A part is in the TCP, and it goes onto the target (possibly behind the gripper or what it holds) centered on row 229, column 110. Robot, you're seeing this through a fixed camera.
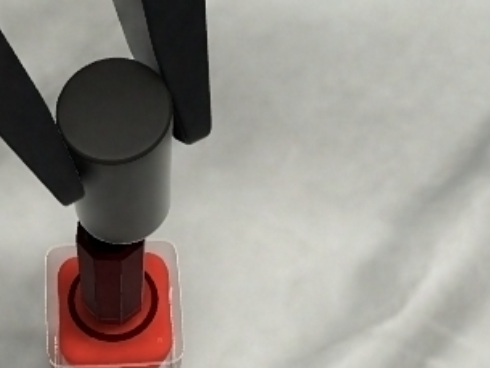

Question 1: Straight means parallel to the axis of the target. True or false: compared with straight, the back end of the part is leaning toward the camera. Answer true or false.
true

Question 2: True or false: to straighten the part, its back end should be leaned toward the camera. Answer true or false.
false

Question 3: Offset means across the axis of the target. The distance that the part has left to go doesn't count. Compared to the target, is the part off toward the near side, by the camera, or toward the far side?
Toward the far side, 3.9 mm.

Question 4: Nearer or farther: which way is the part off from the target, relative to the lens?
Farther

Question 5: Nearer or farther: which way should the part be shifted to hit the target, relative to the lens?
Nearer

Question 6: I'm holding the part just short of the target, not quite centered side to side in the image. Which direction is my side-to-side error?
Rightward.

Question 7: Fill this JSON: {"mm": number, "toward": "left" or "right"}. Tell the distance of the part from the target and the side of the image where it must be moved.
{"mm": 2.1, "toward": "left"}

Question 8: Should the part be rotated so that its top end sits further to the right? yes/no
yes

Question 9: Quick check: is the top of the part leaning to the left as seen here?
Yes.
